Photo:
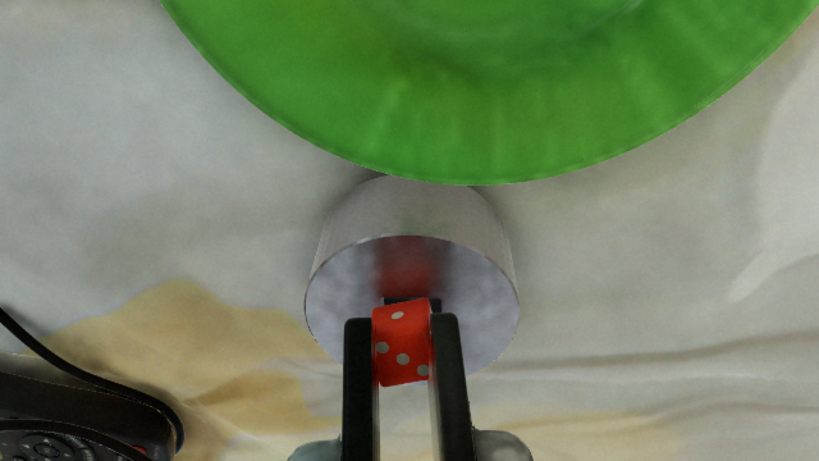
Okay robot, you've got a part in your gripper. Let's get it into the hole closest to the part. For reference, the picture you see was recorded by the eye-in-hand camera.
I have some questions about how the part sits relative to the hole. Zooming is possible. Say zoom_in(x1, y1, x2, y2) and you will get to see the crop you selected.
zoom_in(340, 270, 490, 420)
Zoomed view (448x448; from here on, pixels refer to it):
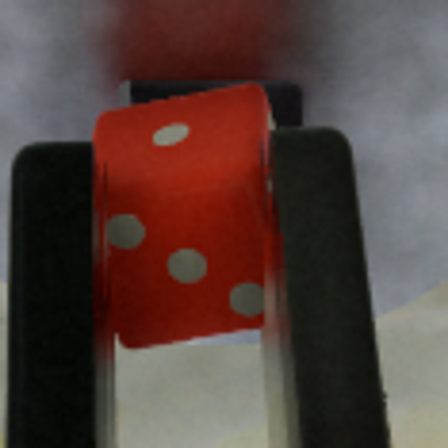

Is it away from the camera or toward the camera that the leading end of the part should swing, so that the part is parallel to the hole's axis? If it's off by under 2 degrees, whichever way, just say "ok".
Toward

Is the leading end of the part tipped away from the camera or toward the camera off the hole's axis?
Away

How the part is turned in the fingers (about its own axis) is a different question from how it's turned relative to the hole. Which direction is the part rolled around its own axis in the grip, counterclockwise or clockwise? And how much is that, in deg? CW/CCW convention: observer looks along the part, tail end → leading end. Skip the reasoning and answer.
Counterclockwise, 13 degrees

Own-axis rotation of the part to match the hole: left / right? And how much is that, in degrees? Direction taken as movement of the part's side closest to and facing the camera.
Right, 14 degrees

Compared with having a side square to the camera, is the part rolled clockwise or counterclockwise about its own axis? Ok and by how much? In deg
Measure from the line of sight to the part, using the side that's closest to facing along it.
Counterclockwise, 20 degrees

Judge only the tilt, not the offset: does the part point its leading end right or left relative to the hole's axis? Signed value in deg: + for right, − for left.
2
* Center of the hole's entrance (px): (211, 146)
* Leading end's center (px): (199, 166)
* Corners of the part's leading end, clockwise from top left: (93, 107), (263, 74), (302, 223), (138, 253)
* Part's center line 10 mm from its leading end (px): (191, 228)
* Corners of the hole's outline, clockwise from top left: (115, 78), (304, 81), (301, 209), (125, 206)
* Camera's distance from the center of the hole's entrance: 14.9 cm
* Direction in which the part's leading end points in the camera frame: [0.06, -0.35, 0.93]
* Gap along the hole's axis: 2 mm
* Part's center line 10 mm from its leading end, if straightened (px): (193, 254)
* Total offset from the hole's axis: 1 mm
